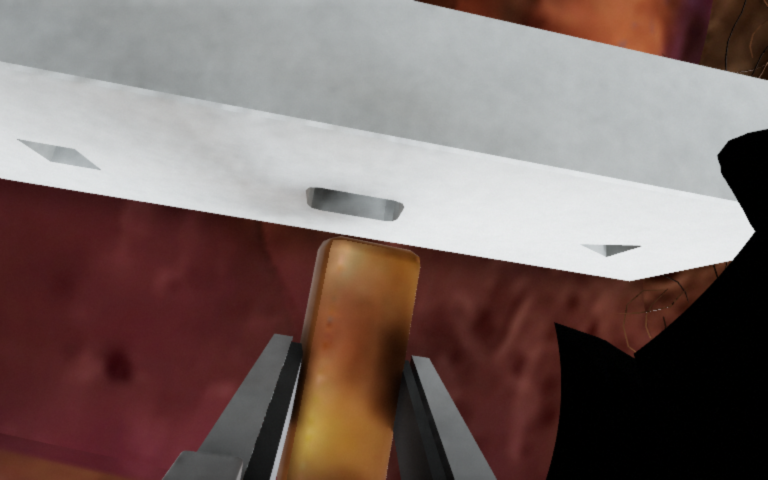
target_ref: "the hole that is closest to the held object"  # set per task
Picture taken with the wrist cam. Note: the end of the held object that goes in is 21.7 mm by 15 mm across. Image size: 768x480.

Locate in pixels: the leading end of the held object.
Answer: (370, 244)
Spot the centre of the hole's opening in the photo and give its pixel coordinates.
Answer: (354, 205)
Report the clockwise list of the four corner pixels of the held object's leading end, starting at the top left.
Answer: (321, 237), (332, 232), (424, 251), (402, 253)
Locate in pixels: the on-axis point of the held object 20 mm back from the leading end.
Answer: (355, 333)
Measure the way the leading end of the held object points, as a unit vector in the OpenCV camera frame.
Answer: [0.17, -0.98, 0.12]
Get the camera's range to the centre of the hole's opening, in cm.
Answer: 10.4 cm
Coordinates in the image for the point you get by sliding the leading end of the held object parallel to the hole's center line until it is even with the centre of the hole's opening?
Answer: (377, 200)
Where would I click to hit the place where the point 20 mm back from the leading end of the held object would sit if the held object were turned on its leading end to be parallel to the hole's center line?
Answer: (357, 334)
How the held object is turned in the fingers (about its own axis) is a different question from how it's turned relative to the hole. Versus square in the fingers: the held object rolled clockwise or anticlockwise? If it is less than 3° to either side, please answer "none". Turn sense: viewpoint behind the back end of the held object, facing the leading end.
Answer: Clockwise
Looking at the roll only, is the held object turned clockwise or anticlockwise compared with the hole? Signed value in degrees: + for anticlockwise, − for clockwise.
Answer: -11
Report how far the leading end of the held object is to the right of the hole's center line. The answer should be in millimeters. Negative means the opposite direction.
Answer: +5.2
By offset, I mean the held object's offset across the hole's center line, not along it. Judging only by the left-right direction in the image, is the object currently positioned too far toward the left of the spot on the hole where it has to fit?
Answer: No
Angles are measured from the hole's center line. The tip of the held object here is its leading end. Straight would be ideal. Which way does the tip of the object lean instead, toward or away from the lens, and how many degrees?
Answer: Toward the lens, 8°
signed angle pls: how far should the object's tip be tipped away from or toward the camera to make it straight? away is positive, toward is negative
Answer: +8°
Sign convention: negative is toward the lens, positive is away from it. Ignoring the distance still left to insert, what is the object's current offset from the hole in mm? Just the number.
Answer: -6.2
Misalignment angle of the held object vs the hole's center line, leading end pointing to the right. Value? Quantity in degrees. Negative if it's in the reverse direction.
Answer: +2
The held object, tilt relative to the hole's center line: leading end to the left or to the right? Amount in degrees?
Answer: 2° right
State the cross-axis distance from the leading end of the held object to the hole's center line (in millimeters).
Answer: 8.1
